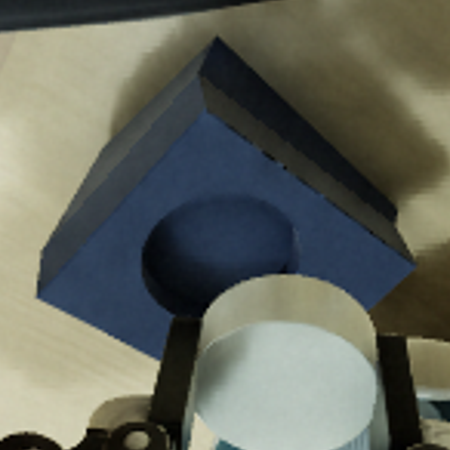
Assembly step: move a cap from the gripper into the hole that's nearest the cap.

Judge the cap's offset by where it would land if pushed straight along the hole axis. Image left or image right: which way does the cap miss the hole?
Image right
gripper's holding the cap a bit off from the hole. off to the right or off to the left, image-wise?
to the right
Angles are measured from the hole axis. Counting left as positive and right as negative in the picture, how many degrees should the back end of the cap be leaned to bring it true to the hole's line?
-13°
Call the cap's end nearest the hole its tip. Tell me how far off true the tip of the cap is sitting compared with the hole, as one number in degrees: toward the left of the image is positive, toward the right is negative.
-13°
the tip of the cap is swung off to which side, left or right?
right
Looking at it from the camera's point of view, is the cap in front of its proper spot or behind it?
behind
